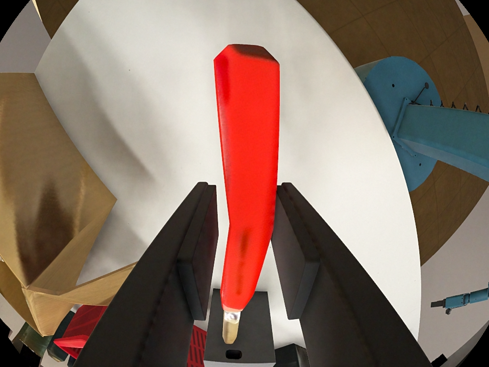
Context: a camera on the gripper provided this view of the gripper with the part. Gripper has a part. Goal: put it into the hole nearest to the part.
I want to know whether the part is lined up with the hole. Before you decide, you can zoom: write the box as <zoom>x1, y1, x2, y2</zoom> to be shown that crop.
<zoom>190, 267, 290, 367</zoom>
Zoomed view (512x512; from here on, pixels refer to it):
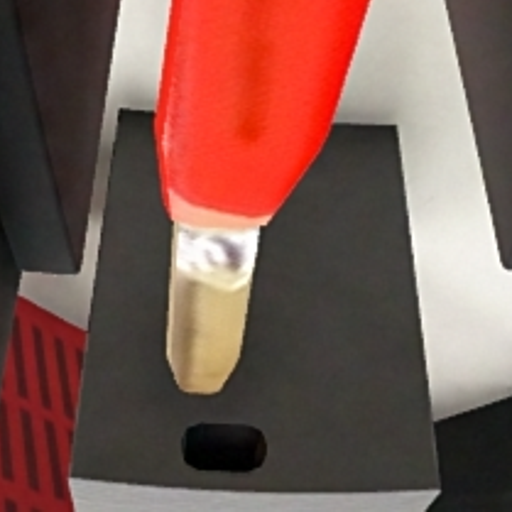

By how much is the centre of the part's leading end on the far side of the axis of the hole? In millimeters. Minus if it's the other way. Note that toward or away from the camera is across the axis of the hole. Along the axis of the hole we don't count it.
+4

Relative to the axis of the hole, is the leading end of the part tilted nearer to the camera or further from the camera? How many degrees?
nearer, 4 deg

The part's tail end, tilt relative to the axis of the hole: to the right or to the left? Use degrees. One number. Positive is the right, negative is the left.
-1

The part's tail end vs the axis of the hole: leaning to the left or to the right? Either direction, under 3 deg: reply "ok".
ok

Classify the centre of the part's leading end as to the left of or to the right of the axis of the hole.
left

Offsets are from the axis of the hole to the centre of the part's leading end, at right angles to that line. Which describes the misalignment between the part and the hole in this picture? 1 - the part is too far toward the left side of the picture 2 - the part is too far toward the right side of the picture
1
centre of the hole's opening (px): [223, 447]
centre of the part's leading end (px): [199, 381]
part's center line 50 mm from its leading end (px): [215, 156]
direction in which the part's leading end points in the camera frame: [-0.08, 0.96, 0.27]
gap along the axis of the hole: 17 mm
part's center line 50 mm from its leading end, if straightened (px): [222, 187]
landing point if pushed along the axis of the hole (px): [195, 422]
